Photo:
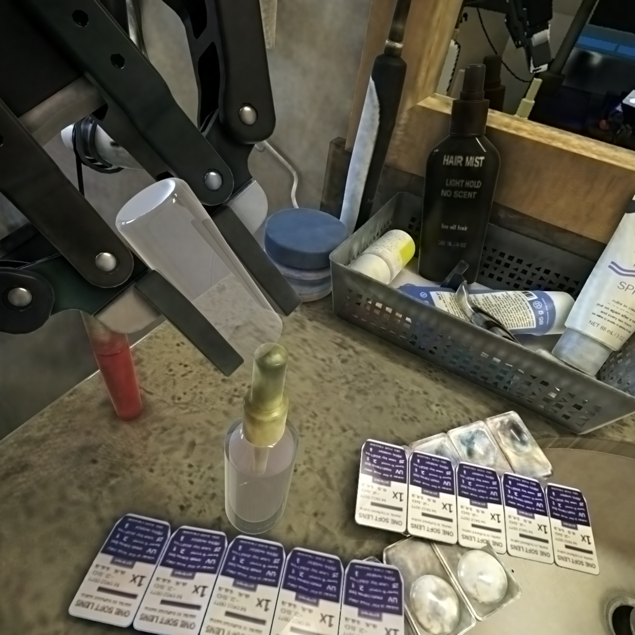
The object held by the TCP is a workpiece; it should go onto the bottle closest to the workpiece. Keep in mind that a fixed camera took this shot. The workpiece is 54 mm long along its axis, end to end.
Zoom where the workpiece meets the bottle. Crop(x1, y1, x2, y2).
crop(130, 260, 300, 430)
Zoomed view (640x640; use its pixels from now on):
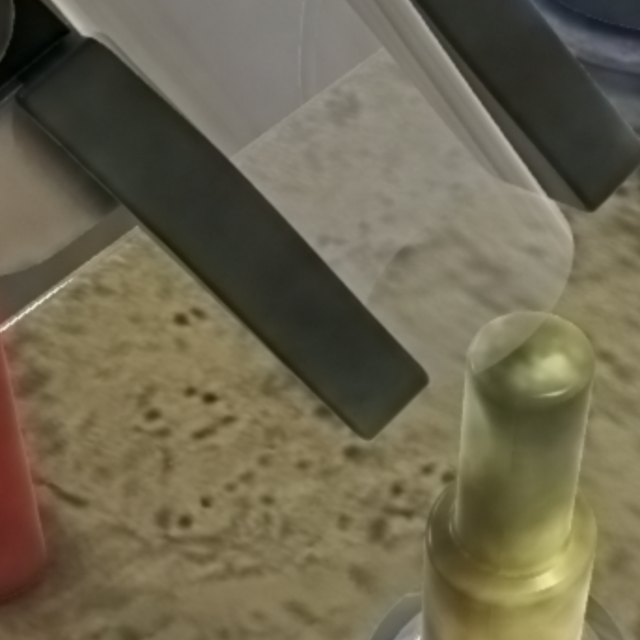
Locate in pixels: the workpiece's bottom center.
[465, 286]
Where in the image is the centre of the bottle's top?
[532, 353]
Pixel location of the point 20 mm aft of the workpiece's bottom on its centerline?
[343, 131]
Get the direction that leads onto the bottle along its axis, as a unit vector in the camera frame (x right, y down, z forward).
[-0.13, 0.72, 0.68]
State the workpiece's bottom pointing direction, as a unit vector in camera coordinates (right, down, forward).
[0.38, 0.64, 0.67]
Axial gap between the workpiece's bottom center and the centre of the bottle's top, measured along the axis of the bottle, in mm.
9 mm
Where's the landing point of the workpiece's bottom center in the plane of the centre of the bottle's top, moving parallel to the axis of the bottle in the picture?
[462, 356]
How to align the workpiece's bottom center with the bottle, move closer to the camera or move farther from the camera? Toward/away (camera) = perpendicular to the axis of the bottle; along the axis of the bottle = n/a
farther
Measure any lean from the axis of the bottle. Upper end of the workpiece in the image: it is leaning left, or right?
left
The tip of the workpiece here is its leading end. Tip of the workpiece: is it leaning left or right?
Right.
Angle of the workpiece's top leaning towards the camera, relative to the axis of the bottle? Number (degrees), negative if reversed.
+1
